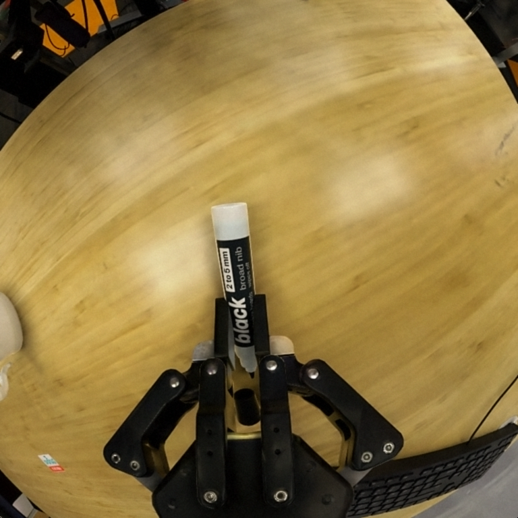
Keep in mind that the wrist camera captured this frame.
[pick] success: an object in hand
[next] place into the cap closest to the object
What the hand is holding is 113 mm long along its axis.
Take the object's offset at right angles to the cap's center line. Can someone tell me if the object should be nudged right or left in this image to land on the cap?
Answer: It should be nudged left.

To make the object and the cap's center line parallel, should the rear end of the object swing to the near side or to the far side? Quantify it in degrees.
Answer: 11° to the far side

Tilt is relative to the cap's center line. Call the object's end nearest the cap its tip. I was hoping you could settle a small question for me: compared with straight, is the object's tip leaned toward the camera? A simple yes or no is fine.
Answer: No

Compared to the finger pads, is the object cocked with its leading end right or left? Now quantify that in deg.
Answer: 1° right

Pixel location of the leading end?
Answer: (252, 377)

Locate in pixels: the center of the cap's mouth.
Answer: (243, 394)

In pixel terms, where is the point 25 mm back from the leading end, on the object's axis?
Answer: (248, 349)

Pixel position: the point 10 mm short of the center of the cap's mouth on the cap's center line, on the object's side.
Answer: (241, 383)

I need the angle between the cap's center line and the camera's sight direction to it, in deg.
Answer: 53

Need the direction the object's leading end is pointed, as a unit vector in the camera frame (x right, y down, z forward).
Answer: [0.09, 0.95, 0.30]

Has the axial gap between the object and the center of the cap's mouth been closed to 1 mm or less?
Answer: no

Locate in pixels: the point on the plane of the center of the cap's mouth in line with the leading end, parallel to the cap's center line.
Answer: (255, 392)

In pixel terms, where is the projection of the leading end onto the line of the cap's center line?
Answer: (240, 379)

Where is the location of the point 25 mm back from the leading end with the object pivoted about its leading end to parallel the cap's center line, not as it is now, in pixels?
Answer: (245, 345)
